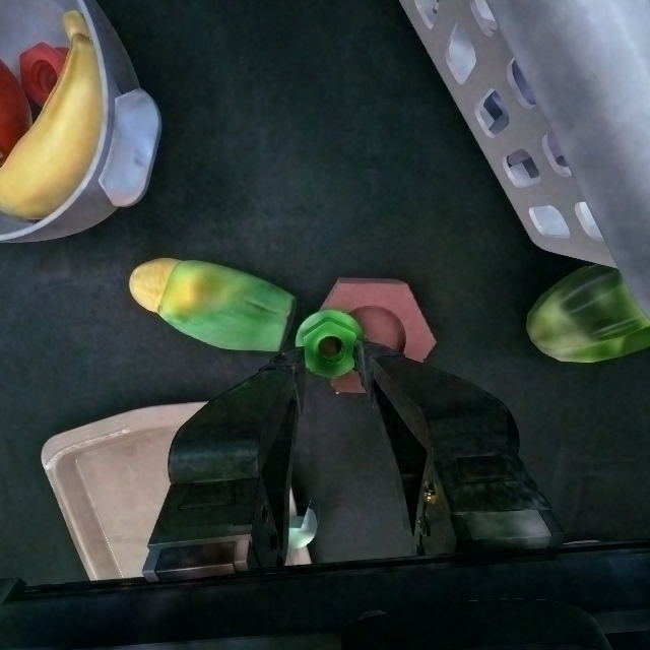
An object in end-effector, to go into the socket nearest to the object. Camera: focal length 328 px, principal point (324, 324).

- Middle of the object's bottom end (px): (329, 343)
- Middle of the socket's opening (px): (370, 340)
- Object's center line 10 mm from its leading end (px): (330, 348)
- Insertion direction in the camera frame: [0.04, -0.21, 0.98]
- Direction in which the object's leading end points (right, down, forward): [-0.01, -0.17, 0.98]
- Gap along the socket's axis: 1.1 mm
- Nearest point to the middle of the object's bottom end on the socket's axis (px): (370, 341)
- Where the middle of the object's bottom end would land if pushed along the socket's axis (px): (329, 342)
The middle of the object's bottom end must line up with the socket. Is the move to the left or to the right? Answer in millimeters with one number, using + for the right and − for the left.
+19.4
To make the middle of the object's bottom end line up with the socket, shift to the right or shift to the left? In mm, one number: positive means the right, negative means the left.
+19.4
